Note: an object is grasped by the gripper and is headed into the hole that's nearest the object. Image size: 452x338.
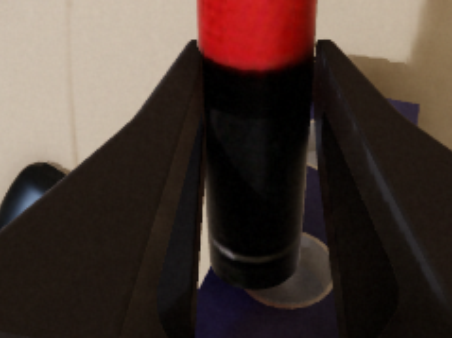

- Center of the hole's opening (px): (286, 267)
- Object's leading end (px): (254, 260)
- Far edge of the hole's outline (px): (290, 233)
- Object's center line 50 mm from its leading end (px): (255, 104)
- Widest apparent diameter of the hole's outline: 93 px
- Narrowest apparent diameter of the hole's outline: 71 px
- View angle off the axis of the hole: 35 deg
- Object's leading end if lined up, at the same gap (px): (287, 261)
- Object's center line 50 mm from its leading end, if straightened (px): (269, 117)
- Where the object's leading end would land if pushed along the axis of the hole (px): (253, 266)
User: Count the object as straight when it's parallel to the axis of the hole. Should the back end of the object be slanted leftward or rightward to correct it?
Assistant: It should be slanted rightward.
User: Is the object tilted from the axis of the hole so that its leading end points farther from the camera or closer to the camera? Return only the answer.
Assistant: Closer
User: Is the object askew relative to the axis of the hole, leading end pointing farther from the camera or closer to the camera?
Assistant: Closer
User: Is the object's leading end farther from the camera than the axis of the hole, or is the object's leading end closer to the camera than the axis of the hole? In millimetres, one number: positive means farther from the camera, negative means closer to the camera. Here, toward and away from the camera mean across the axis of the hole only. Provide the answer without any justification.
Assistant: -1.1
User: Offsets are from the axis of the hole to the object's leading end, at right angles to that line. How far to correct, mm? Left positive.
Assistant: -8.3 mm
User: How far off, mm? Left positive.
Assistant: 8.3 mm
